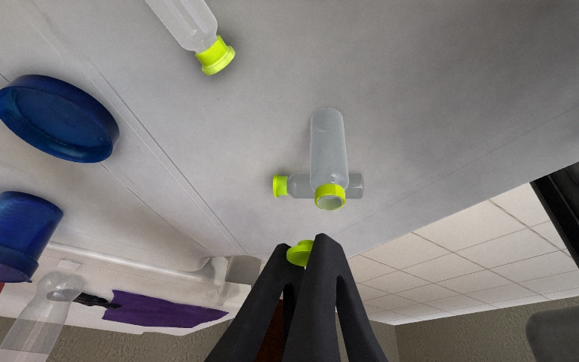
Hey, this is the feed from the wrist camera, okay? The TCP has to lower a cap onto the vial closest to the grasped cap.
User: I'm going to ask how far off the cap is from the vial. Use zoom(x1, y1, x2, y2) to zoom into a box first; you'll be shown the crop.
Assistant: zoom(250, 170, 360, 280)
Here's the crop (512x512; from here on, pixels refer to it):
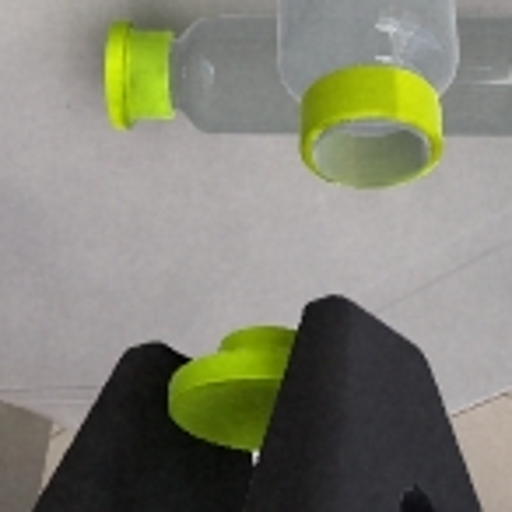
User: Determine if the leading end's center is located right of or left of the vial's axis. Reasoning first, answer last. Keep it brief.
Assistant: Leading end at (273, 347), vial at (371, 153)
Gap along the axis ≈ 22.4 mm
Pushed straight on, it lands at (277, 136)
Its miss has a component of 93.3 px left
Scale that way ≈ 10.13 px/mm
Offset = 93.3 / 10.13 = 9.2 mm
Answer: Left
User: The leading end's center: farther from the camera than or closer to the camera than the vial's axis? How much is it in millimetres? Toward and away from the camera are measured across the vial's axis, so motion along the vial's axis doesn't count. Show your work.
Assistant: Leading end at (273, 347), vial at (371, 153)
Gap along the axis ≈ 22.4 mm
Pushed straight on, it lands at (277, 136)
Its miss has a component of 17.4 px closer to the camera
Scale that way ≈ 5.51 px/mm
Offset = 17.4 / 5.51 = 3.2 mm
Answer: Closer, 3.2 mm
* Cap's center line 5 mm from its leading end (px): (271, 402)
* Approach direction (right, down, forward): [0.06, -0.80, 0.60]
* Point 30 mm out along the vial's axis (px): (380, 447)
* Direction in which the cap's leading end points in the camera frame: [0.08, -0.81, 0.59]
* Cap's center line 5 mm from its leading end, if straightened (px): (272, 401)
